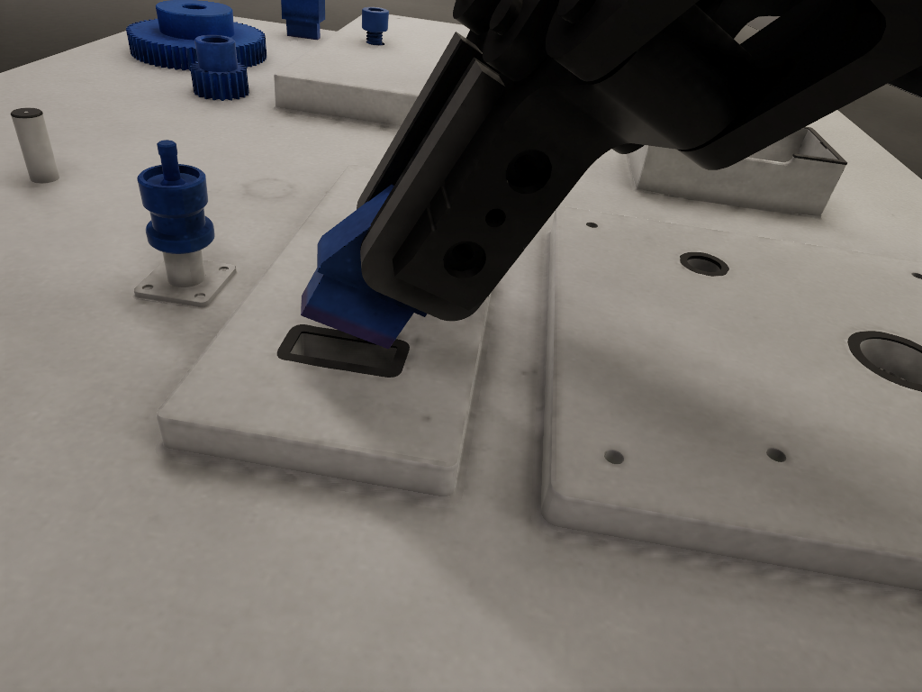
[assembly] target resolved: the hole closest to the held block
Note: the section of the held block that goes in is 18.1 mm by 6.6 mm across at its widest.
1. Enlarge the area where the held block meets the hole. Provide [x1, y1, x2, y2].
[260, 200, 480, 420]
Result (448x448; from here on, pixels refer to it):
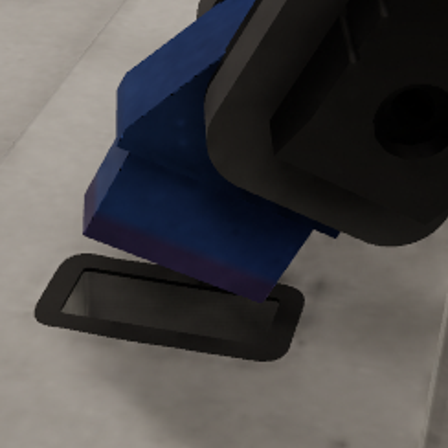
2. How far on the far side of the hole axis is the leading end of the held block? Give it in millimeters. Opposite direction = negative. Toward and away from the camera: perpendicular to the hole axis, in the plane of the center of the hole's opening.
0
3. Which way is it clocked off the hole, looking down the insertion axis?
Counterclockwise
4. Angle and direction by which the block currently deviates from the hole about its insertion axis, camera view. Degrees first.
18° counterclockwise
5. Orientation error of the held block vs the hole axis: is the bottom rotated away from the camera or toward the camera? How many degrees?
toward, 1 degree
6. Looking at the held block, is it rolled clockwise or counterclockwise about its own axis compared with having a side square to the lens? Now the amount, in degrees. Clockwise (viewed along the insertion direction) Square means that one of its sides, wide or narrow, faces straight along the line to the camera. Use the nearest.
counterclockwise, 20 degrees
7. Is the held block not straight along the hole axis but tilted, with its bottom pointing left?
yes
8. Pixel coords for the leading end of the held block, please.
[173, 251]
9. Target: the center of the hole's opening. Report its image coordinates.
[171, 305]
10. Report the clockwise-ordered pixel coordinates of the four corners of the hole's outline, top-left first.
[84, 265], [281, 298], [264, 346], [56, 312]
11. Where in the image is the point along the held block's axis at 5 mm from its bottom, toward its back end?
[198, 210]
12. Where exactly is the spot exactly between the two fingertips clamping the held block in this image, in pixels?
[337, 78]
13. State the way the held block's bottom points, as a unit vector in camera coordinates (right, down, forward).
[-0.54, 0.72, 0.44]
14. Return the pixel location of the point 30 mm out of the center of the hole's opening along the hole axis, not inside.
[169, 12]
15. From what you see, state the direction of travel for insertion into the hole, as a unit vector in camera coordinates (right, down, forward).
[-0.10, 0.79, 0.60]
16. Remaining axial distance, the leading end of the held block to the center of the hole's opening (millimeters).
6 mm
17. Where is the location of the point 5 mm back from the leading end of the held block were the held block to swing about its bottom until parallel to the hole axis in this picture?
[173, 205]
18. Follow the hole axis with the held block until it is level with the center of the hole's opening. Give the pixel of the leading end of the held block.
[173, 303]
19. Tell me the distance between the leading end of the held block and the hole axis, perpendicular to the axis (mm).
0 mm
